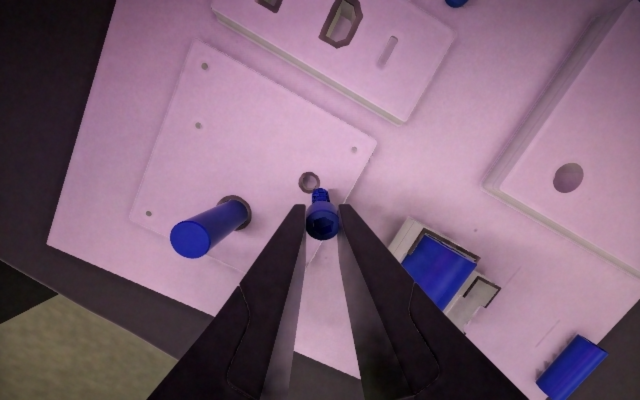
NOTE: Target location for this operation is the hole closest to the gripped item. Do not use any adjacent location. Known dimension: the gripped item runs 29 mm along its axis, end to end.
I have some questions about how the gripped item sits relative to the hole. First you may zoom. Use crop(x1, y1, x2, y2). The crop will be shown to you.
crop(280, 150, 380, 250)
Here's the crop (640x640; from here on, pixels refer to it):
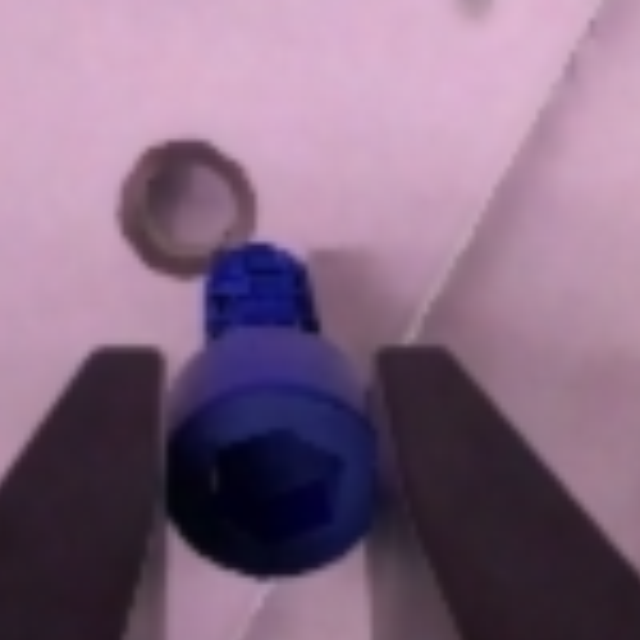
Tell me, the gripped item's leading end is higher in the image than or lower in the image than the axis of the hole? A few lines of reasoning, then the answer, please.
Leading end at (257, 291), hole at (187, 211)
Gap along the axis ≈ 20.4 mm
Pushed straight in, it lands at (255, 253)
Its miss has a component of 42.4 px toward the bottom of the picture
Scale that way ≈ 10.86 px/mm
Offset = 42.4 / 10.86 = 3.9 mm
Answer: lower
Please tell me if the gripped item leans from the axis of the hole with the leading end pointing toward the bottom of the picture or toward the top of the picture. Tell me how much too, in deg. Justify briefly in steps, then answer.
Leading end at (257, 291)
20 mm back along its center line: (264, 415)
If it were straight, that would be at (260, 346)
The difference has a component of 71.2 px toward the bottom of the picture
At about 15.91 px/mm, that's 71.2 / 15.91 = 4.5 mm
Its rear end leans asin(4.5 / 20) = 13° that way, so its leading end points toward the top of the picture
Answer: up, 13°
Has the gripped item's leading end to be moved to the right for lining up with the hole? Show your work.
Leading end at (257, 291), hole at (187, 211)
Gap along the axis ≈ 20.4 mm
Pushed straight in, it lands at (255, 253)
Its miss has a component of 67.9 px to the right
Scale that way ≈ 10.91 px/mm
Offset = 67.9 / 10.91 = 6.2 mm
Answer: no
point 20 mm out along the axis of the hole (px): (175, 239)
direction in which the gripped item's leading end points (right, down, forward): [-0.02, -0.41, 0.91]
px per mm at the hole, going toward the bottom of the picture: 10.9
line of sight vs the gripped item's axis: 23°
